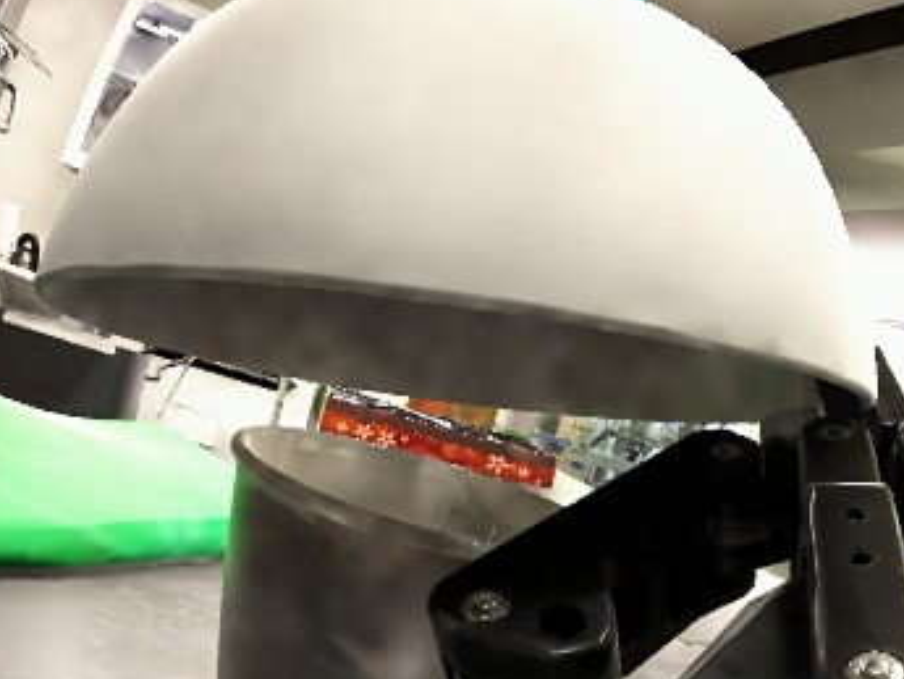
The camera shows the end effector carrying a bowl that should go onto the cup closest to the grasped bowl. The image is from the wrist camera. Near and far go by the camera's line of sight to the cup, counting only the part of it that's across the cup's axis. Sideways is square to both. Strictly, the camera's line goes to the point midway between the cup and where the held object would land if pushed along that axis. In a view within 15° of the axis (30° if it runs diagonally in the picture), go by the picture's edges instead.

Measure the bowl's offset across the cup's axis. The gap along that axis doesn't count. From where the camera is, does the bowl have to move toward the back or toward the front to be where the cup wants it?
back

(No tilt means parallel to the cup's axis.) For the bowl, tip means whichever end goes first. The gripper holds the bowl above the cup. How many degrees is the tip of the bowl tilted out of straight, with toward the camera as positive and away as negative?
+7°

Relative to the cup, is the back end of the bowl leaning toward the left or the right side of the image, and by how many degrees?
Toward the left side, 9 degrees

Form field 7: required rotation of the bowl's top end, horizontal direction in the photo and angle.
Right, 9°
